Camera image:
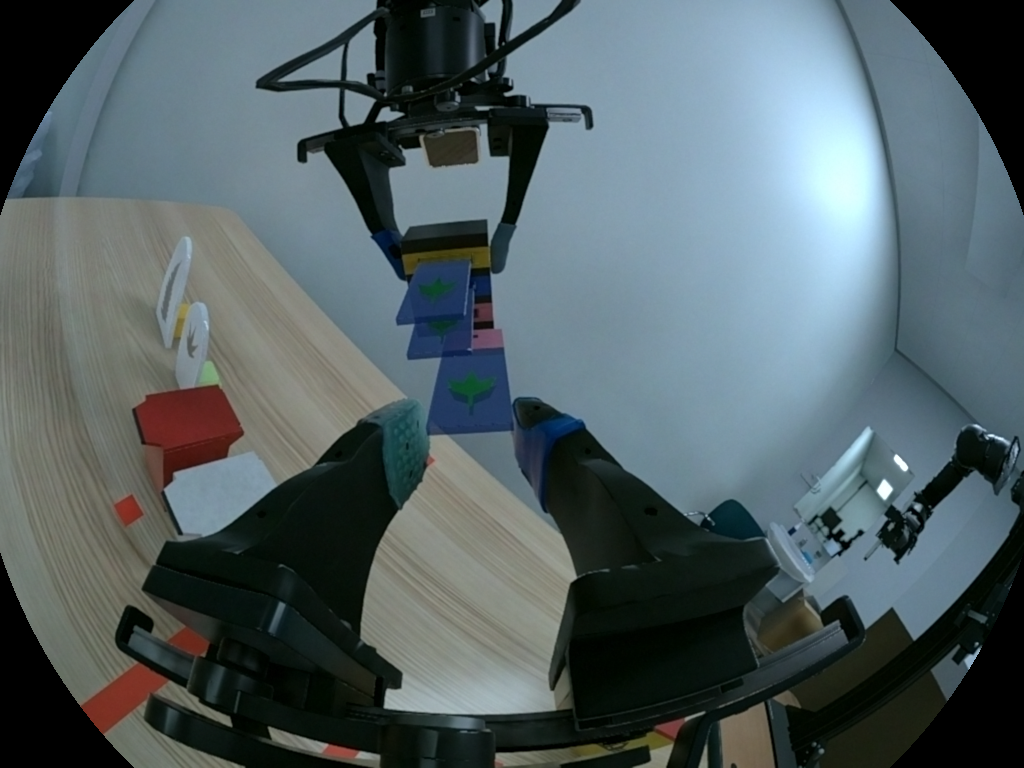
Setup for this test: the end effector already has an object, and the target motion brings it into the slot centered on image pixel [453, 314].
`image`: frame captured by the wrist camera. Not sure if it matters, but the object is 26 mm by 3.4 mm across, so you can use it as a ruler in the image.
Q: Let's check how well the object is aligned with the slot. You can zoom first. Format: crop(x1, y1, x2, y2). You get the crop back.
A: crop(310, 220, 660, 570)
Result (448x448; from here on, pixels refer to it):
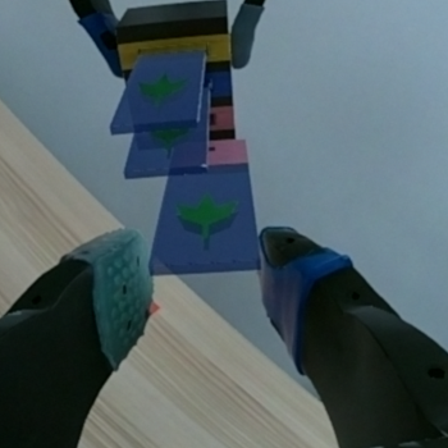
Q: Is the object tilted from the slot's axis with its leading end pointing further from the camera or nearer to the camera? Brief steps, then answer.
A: If it were straight, the object would be seen about 33° from end-on
It's seen about 21° from end-on
Its rear end leans 33 - 21 = 12° nearer to the camera, so its leading end points further from the camera
=> Further
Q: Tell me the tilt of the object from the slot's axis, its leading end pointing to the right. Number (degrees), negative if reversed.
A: 1
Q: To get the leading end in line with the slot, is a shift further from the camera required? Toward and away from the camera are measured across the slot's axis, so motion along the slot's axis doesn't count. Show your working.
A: Leading end at (210, 145), slot at (183, 120)
Gap along the axis ≈ 29.6 mm
Pushed straight in, it lands at (212, 107)
Its miss has a component of 16.3 px nearer to the camera
Scale that way ≈ 2.06 px/mm
Offset = 16.3 / 2.06 = 7.9 mm
=> Yes
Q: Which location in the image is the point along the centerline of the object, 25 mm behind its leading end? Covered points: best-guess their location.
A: (209, 173)
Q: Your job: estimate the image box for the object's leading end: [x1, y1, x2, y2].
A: [174, 138, 246, 151]
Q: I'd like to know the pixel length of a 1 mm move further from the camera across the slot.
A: 2.0
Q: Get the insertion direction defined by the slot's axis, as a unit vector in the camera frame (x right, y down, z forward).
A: [-0.06, -0.65, 0.76]
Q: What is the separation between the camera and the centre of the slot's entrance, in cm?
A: 20.4 cm
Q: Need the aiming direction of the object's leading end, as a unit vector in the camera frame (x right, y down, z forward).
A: [-0.07, -0.49, 0.87]
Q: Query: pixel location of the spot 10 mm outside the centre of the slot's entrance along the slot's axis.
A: (181, 133)
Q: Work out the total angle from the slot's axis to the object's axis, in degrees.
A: 11
